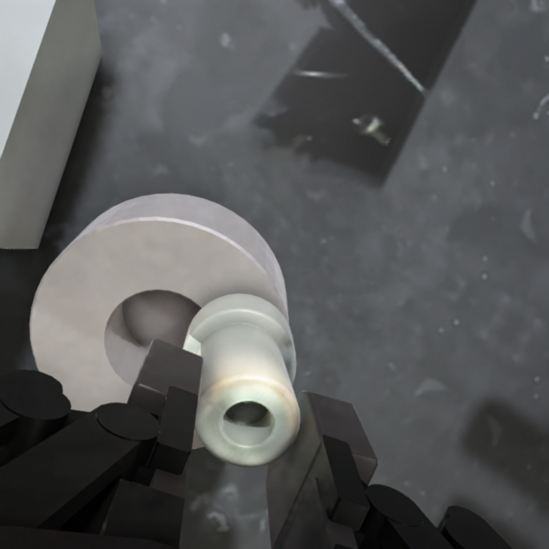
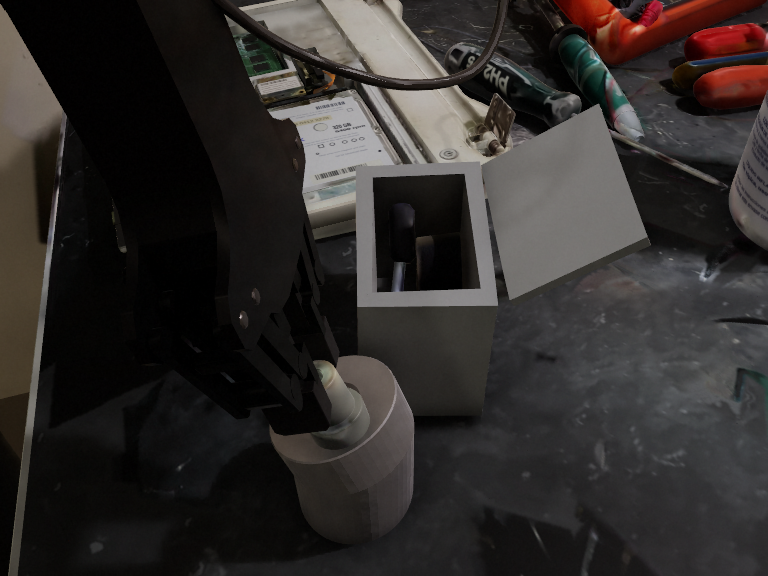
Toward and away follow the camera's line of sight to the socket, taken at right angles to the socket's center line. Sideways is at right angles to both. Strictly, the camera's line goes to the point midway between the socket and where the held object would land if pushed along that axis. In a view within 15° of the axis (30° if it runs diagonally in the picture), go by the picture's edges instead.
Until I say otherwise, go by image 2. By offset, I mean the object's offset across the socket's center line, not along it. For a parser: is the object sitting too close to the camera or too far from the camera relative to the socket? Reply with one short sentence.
It is too close to the camera.

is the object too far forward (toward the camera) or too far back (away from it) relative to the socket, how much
too far forward, 15.1 mm

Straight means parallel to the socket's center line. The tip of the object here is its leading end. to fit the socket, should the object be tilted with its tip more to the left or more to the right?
right

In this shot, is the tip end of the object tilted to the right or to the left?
It's tilted to the left.

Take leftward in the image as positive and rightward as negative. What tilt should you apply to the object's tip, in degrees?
-6°
